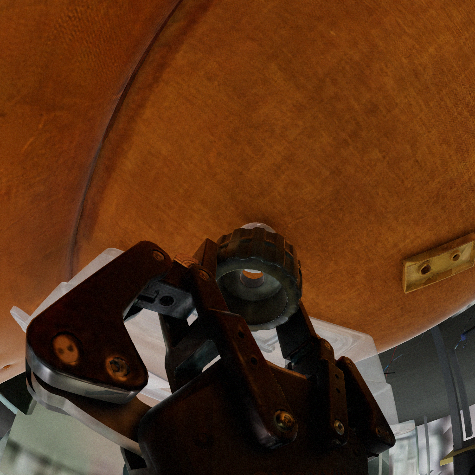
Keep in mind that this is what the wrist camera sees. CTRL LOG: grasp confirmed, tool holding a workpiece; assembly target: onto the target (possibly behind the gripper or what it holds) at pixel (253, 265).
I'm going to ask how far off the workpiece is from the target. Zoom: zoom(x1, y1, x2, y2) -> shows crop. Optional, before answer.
zoom(170, 190, 320, 340)
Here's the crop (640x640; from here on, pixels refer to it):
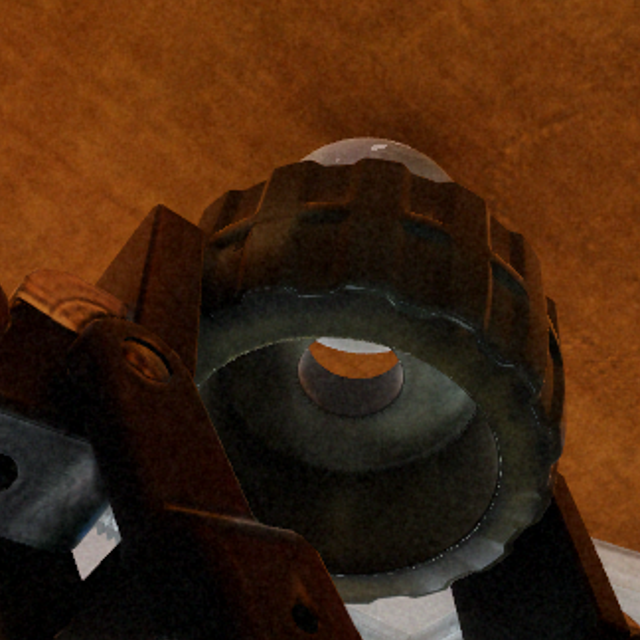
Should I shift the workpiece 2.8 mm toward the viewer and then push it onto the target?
Not yet. That move goes the wrong way. Swing the workpiece's rear end 10.2° away from the viewer, pivoting on its leading end. Shift the workpiece 2.8 mm away from the viewer. Then slide it straight on.
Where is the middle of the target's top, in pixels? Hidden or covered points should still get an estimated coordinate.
(354, 320)
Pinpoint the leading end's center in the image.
(356, 335)
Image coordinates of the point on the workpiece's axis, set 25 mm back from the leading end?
(339, 445)
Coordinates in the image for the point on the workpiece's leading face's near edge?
(383, 155)
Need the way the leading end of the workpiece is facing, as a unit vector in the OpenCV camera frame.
[0.14, -0.47, 0.87]
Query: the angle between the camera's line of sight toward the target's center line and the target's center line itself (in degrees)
45.3°
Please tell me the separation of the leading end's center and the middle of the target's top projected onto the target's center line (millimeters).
5.9 mm
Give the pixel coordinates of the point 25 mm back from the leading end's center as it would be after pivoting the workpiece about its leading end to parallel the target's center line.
(335, 467)
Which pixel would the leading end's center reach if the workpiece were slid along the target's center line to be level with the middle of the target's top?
(360, 308)
